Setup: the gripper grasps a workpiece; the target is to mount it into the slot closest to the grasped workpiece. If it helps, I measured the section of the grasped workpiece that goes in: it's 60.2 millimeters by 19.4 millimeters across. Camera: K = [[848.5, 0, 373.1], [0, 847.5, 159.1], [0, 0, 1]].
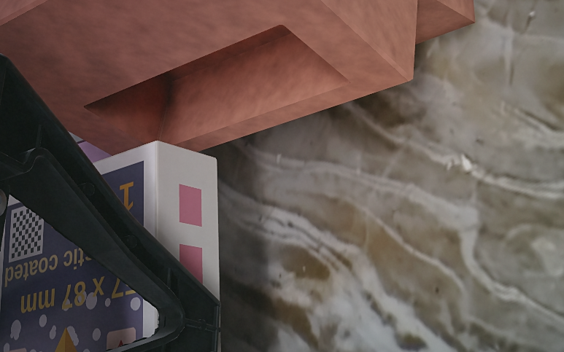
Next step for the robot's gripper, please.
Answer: Swing the workpiece's rear end 12° left and 8° towards the camera, pivoting on its leading end. Move the workpiece 20.6 mm right and 28.0 mm towards the camera. Then slide it straight in.
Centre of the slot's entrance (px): (211, 95)
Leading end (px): (103, 176)
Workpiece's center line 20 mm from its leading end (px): (102, 254)
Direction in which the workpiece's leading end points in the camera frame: [-0.08, -0.95, 0.30]
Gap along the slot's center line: 13.5 mm
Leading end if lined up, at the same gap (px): (201, 143)
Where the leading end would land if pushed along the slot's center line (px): (115, 131)
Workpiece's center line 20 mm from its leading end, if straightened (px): (85, 249)
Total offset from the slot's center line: 34.8 mm
